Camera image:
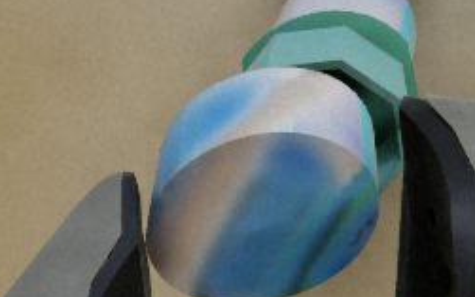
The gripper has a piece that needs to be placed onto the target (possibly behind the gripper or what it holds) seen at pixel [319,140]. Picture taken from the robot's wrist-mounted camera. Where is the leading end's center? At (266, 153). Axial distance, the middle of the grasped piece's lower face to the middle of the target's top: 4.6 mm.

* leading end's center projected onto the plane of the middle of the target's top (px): (270, 136)

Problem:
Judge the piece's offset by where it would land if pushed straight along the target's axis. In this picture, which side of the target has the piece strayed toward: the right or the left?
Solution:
It has strayed toward the left.

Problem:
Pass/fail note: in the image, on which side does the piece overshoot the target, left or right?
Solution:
Left
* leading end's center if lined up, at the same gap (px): (316, 158)

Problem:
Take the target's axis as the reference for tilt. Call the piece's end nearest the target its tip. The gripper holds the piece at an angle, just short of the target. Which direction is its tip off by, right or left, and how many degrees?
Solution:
Left, 10 degrees
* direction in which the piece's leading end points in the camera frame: [-0.11, -0.58, 0.81]

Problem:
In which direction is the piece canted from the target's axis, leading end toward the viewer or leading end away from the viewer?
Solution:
toward

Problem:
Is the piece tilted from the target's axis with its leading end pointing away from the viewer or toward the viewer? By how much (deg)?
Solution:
toward, 8 degrees
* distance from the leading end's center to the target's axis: 7.2 mm
